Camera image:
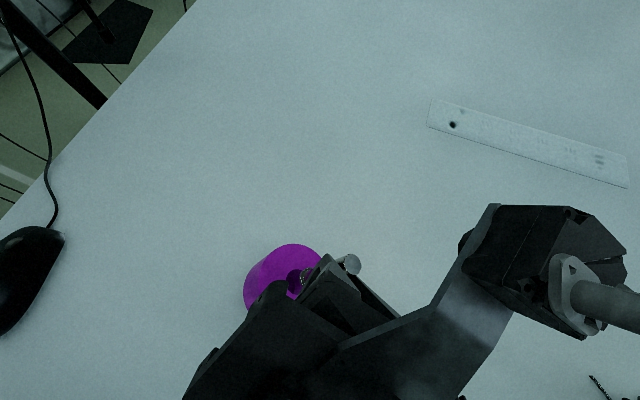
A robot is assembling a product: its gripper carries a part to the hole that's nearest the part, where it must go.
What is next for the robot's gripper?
Shift the part 1.7 mm up in the image and 1.7 mm towards the camera. Then guide it straight in.
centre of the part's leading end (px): (309, 279)
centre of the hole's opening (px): (297, 281)
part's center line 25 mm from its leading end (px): (323, 274)
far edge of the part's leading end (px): (318, 275)
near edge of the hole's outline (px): (286, 285)
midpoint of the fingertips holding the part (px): (331, 265)
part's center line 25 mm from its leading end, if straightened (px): (323, 274)
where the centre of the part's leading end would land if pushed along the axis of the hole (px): (299, 283)
